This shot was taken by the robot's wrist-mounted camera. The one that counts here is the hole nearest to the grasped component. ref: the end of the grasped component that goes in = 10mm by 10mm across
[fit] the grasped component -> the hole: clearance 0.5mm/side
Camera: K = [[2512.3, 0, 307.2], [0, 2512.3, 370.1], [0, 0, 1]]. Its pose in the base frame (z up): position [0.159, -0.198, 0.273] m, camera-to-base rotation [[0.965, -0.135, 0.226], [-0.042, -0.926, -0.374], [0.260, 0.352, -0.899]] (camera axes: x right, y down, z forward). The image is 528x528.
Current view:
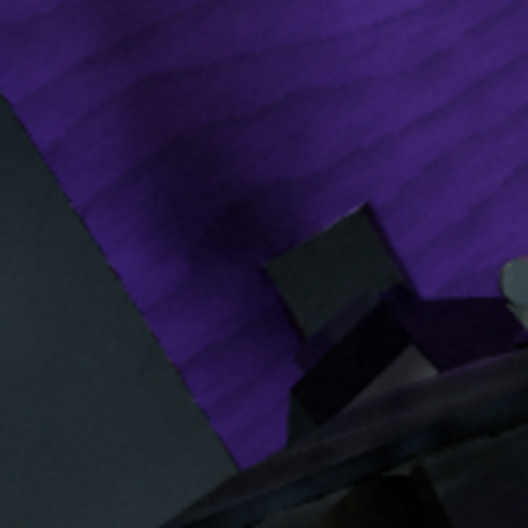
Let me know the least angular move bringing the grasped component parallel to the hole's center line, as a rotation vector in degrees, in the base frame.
[0, 0, 0]
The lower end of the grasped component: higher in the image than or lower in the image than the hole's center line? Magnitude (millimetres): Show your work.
Leading end at (350, 343), hole at (343, 284)
Gap along the axis ≈ 1.9 mm
Pushed straight in, it lands at (345, 336)
Its miss has a component of 52.6 px down in the image
Scale that way ≈ 9.74 px/mm
Offset = 52.6 / 9.74 = 5.4 mm
So: 5.4 mm lower
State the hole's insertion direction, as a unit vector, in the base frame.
[0.00, 0.00, -1.00]
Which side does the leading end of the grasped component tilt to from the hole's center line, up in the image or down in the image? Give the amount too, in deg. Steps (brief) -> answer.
Leading end at (350, 343)
10 mm back along its center line: (381, 380)
If it were straight, that would be at (380, 380)
The difference has a component of 0.2 px down in the image
At about 10.04 px/mm, that's 0.2 / 10.04 = 0.0 mm
Its back end leans asin(0.0 / 10) = 0° that way
So: 0°
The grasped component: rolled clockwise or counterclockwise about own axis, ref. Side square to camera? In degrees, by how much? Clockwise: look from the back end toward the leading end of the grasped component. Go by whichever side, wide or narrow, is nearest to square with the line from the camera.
5° counterclockwise
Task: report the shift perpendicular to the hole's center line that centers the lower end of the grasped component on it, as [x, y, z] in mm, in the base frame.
[0.0, 5.4, 0.0]
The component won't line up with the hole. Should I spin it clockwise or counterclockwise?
Spin it 13° clockwise.
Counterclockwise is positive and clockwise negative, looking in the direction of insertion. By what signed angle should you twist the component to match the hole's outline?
-13°
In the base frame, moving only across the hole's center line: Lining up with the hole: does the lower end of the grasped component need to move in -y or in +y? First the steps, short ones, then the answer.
Move right ≈ -0.2 mm, along [1.00, -0.04, 0.00]
Move down in the image ≈ -5.4 mm, along [-0.04, -1.00, 0.00]
y: -0.2 × -0.04 + -5.4 × -1.0 = 5.4 mm
So: +y
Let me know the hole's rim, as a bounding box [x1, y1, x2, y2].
[263, 203, 422, 363]
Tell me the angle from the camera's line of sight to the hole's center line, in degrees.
25
